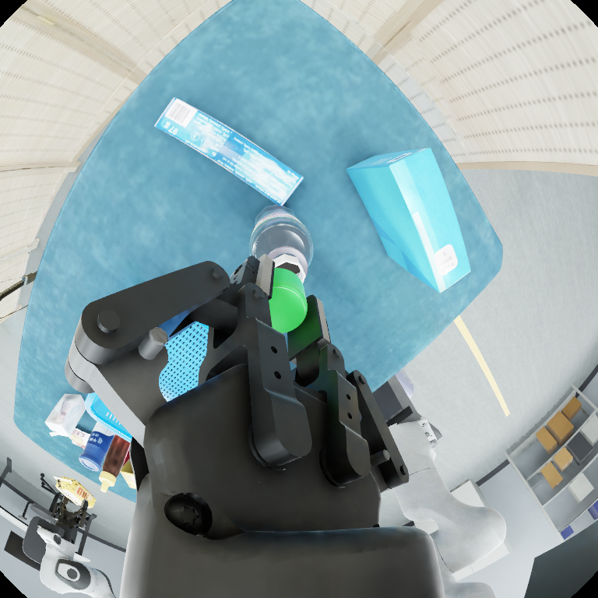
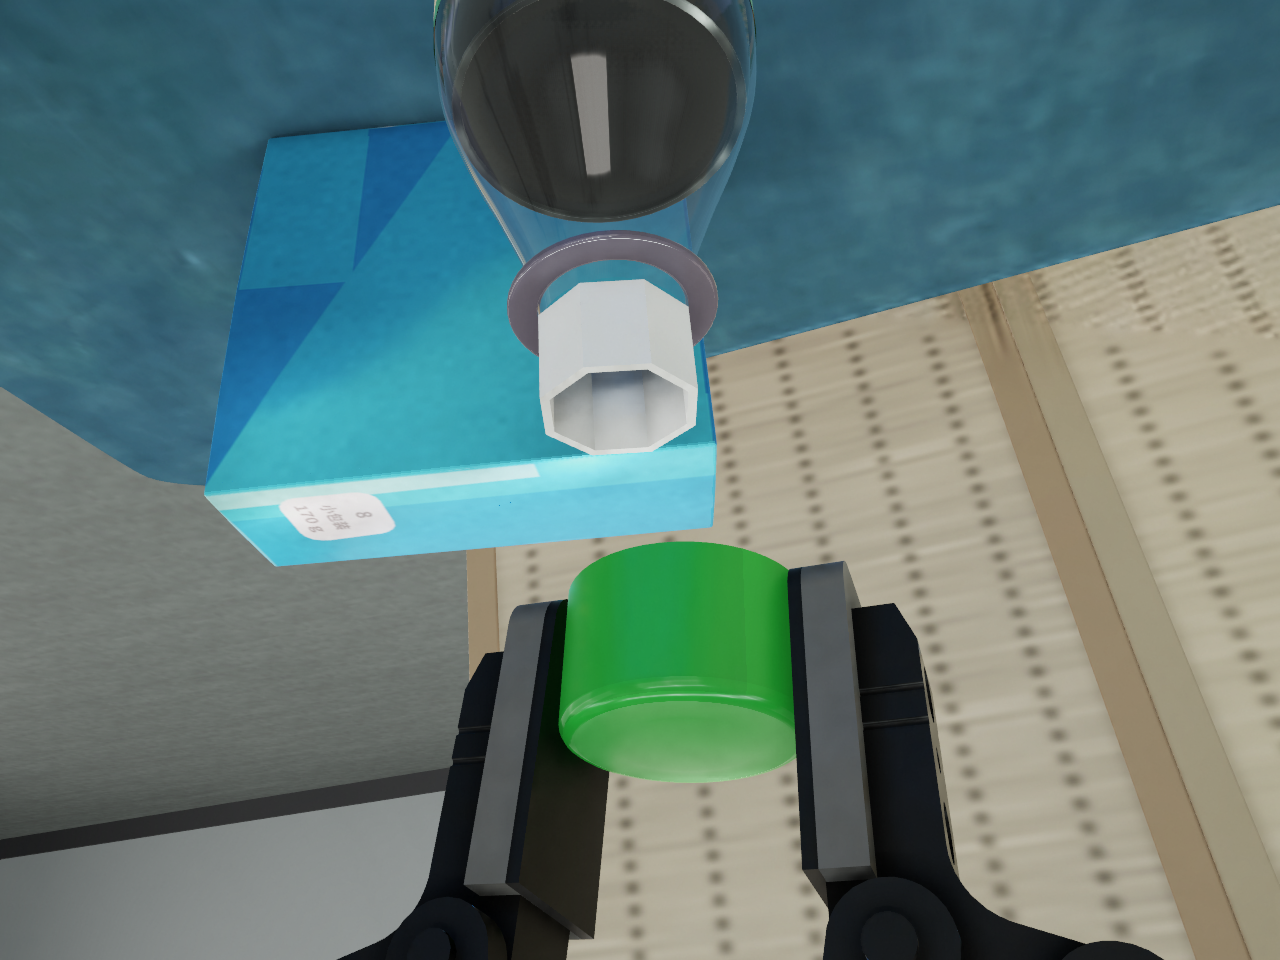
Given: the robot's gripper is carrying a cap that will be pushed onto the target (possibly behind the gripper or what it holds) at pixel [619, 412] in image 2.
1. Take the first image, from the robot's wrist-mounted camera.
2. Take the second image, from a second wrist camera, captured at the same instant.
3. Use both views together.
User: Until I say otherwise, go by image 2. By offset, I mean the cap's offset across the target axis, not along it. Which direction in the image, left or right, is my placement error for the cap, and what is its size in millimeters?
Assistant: Right, 7.1 mm
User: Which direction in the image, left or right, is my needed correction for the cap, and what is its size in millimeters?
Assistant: Left, 7.1 mm
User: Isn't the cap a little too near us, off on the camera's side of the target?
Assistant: Yes
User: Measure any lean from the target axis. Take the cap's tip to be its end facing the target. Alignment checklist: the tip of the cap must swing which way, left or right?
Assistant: left
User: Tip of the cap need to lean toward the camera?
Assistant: Yes
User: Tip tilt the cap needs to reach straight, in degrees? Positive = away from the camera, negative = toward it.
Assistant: -4°
